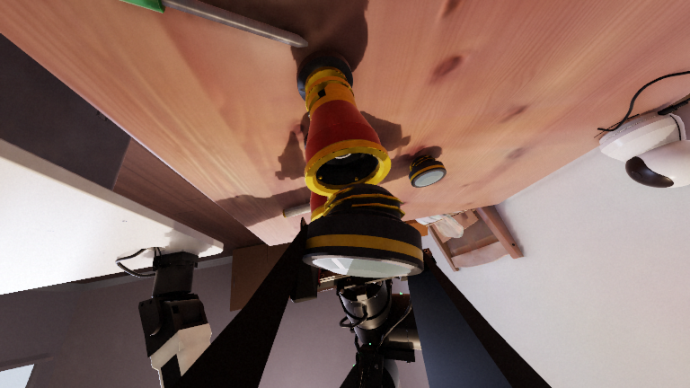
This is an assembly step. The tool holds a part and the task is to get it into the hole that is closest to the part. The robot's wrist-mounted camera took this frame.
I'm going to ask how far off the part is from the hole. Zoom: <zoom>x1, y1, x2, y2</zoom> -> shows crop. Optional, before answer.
<zoom>220, 88, 520, 388</zoom>
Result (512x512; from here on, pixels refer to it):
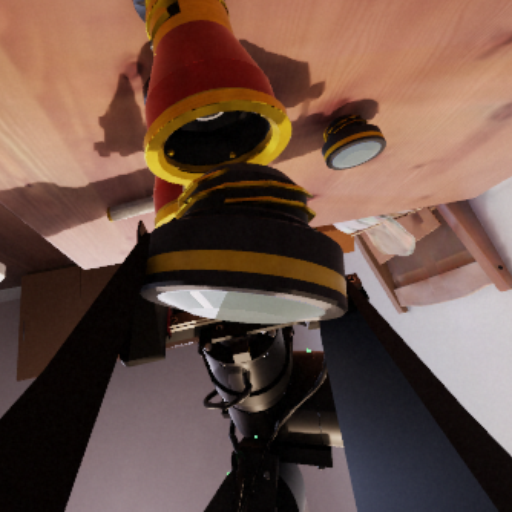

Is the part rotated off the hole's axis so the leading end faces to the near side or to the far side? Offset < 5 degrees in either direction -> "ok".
ok

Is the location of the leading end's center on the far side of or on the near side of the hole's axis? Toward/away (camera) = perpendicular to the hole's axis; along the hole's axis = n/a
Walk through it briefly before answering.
Leading end at (246, 185), hole at (219, 150)
Gap along the axis ≈ 21.8 mm
Pushed straight in, it lands at (230, 127)
Its miss has a component of 19.7 px to the near side
Scale that way ≈ 1.55 px/mm
Offset = 19.7 / 1.55 = 12.7 mm
So: Near side

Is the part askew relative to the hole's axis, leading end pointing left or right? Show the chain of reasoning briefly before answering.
Leading end at (246, 185)
30 mm back along its center line: (240, 286)
If it were straight, that would be at (273, 285)
The difference has a component of 32.6 px left
At about 3.8 px/mm, that's 32.6 / 3.8 = 8.6 mm
Its back end leans asin(8.6 / 30) = 17° that way, so its leading end points right
So: Right

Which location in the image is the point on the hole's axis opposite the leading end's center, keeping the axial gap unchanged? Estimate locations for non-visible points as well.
(233, 204)
